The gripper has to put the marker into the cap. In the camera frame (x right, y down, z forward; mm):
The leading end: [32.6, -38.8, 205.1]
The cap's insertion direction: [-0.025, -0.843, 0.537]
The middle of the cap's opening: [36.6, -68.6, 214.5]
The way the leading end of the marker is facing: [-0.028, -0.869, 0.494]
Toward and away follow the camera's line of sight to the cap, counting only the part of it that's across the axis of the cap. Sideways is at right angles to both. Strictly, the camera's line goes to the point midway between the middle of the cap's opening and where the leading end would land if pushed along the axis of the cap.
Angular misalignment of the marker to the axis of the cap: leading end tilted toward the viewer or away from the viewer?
toward
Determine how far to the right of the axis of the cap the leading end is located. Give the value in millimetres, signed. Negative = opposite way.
-6.7
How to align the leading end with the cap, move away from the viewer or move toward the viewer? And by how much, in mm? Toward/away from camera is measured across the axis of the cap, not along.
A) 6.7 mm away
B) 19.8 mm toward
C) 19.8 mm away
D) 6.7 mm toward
D
